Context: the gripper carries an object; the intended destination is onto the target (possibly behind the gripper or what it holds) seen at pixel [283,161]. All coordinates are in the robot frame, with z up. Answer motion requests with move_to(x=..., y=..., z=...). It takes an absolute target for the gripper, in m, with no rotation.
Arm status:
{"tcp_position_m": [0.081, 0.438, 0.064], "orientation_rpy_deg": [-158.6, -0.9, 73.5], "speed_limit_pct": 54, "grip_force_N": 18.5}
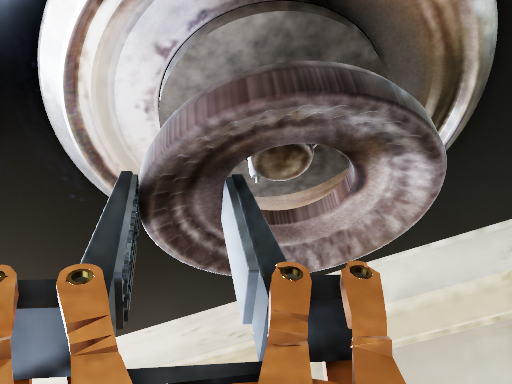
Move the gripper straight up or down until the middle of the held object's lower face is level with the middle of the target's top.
move_to(x=0.081, y=0.438, z=0.054)
